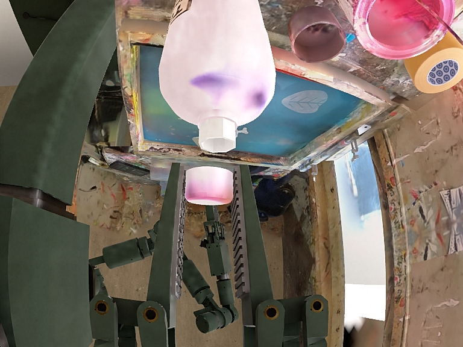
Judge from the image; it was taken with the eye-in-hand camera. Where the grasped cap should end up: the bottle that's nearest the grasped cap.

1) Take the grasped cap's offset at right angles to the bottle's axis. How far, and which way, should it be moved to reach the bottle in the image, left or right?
4.5 mm right
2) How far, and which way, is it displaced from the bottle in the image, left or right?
4.5 mm left
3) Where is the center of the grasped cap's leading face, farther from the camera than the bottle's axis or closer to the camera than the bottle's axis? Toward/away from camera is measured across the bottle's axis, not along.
farther
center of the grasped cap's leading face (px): (209, 174)
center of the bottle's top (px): (217, 145)
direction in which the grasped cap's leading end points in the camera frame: [-0.01, -0.95, 0.32]
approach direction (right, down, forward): [-0.02, -0.95, 0.32]
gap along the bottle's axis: 16.7 mm
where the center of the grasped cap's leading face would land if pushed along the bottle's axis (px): (209, 148)
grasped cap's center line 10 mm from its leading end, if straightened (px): (209, 191)
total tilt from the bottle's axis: 1°
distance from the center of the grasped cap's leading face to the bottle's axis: 6.3 mm
